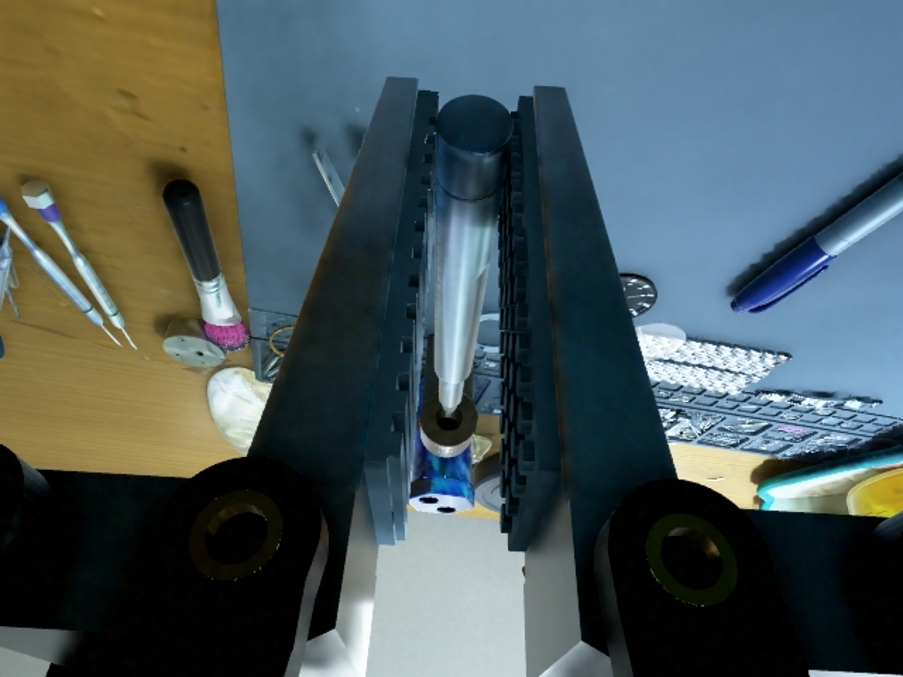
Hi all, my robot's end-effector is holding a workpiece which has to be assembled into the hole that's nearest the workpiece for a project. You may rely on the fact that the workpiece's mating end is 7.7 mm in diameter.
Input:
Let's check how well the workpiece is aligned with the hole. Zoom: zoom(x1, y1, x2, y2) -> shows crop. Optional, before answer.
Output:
zoom(400, 350, 550, 500)
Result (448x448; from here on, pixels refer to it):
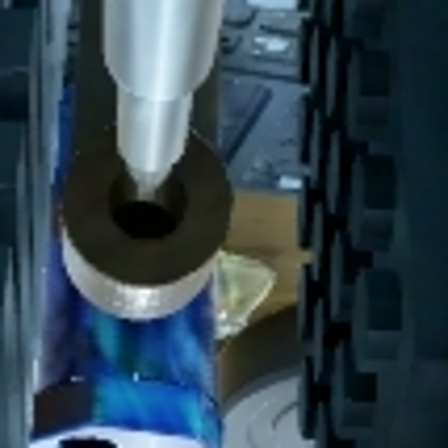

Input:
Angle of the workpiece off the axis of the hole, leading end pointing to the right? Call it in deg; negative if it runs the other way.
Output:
0.8

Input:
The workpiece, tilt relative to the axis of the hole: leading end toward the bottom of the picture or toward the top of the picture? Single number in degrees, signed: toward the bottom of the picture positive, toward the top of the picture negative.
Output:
4.3

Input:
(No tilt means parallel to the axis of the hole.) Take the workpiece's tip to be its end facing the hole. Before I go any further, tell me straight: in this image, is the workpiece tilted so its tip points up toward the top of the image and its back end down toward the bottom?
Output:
No

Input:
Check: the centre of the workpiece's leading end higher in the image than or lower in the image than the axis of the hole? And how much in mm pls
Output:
lower, 1.5 mm

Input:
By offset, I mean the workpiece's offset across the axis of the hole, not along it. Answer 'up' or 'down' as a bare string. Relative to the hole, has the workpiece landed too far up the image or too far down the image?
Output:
down
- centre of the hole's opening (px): (147, 200)
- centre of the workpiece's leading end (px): (147, 185)
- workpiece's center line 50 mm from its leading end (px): (160, 35)

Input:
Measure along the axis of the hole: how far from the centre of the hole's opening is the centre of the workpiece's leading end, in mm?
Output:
Unclear when looking along the axis: roughly 12 to 35 mm. A look from the side would help.
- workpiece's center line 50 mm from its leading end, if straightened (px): (167, 72)
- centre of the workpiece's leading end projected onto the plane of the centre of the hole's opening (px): (142, 211)
